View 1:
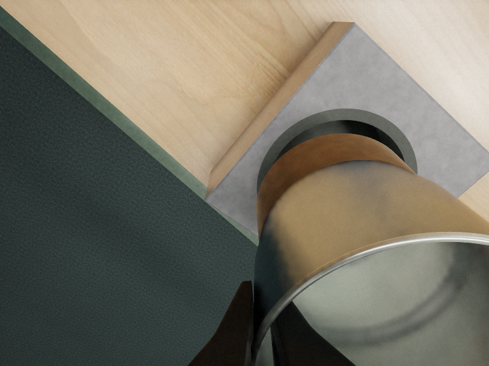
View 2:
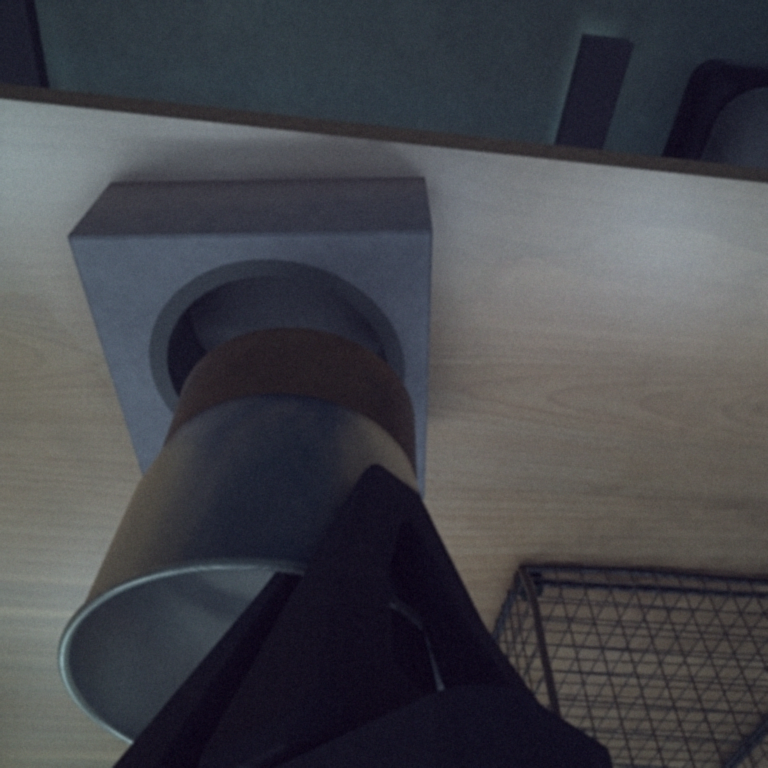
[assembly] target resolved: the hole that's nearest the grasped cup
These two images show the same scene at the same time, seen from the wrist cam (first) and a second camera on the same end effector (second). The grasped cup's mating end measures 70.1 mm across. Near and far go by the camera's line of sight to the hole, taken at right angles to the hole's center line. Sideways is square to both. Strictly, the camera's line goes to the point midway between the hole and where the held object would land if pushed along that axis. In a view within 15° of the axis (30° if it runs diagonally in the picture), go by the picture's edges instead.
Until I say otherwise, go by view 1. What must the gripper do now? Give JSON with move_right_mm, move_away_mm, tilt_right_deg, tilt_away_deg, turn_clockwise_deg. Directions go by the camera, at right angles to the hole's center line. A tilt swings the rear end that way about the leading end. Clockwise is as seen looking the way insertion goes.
{"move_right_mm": 5.7, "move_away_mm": 7.8, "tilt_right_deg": 0, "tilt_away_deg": 0, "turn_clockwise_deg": 0}
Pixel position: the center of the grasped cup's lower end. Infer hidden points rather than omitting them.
x=332, y=206
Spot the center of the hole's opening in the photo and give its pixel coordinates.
x=336, y=187
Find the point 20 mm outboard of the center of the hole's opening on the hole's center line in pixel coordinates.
x=346, y=205
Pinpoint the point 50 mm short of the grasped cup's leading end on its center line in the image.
x=368, y=282
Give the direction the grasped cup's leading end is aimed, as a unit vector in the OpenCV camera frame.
[-0.01, -0.43, 0.90]
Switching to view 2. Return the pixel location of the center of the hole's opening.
x=278, y=373
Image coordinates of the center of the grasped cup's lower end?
x=298, y=424
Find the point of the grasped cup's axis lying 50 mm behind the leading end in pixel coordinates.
x=278, y=560
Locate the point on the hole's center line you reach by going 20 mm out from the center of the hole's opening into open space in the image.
x=271, y=412
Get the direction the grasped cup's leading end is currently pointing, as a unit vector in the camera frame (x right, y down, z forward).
[0.00, -0.60, 0.80]
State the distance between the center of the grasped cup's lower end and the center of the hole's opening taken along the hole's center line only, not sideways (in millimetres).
28.6 mm
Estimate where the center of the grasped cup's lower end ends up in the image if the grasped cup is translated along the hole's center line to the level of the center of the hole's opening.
x=306, y=367
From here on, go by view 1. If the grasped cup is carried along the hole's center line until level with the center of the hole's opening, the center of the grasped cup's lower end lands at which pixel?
x=320, y=180
